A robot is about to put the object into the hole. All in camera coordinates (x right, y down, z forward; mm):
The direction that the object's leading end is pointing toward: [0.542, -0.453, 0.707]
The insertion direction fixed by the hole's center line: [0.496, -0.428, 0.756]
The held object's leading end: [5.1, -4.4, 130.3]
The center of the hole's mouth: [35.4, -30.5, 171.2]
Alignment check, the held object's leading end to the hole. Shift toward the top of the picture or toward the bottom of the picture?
up

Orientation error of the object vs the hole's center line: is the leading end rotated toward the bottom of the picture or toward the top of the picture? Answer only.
up

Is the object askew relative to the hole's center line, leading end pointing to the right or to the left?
right
